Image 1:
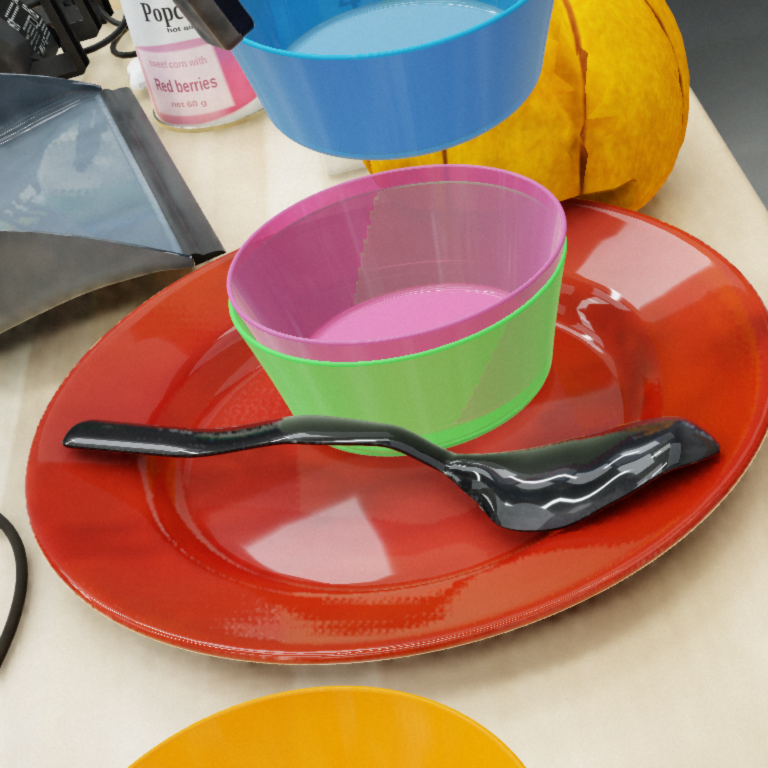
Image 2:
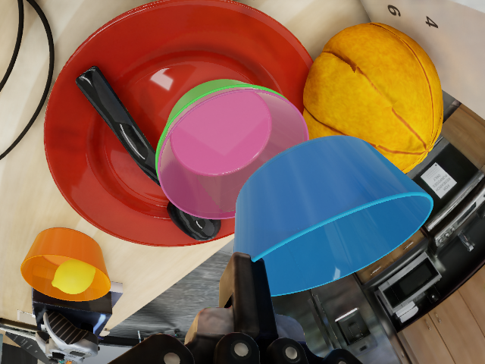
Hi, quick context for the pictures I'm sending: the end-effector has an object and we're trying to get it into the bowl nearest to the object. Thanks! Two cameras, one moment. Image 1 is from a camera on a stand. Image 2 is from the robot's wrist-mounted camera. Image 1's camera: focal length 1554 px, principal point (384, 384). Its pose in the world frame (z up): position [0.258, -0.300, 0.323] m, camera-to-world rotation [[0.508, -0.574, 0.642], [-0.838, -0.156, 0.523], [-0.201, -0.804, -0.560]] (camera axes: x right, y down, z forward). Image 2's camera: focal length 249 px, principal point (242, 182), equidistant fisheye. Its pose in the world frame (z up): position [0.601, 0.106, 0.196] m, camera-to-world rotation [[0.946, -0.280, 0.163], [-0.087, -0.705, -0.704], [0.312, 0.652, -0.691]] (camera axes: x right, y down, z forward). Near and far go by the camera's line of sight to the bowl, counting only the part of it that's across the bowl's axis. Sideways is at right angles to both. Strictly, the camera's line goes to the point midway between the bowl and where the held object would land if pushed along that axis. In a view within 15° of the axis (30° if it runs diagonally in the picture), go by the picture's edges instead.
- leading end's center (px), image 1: (402, 79)
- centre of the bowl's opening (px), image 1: (394, 247)
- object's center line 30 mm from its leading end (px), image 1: (389, 3)
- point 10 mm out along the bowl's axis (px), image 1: (389, 222)
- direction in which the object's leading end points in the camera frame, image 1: [0.15, 0.70, 0.69]
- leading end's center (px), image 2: (309, 190)
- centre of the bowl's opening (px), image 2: (239, 164)
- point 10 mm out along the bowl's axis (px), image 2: (243, 173)
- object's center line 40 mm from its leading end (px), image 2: (333, 246)
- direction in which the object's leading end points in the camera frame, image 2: [-0.21, -0.77, 0.61]
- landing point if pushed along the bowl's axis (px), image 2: (279, 148)
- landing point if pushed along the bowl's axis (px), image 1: (428, 199)

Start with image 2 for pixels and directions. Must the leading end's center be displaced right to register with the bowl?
no

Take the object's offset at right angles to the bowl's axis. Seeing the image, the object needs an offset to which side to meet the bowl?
The left

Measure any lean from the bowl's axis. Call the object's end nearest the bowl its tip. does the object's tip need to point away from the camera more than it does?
yes

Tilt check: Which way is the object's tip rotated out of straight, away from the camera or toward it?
The tip is rotated 4.3° toward the camera.
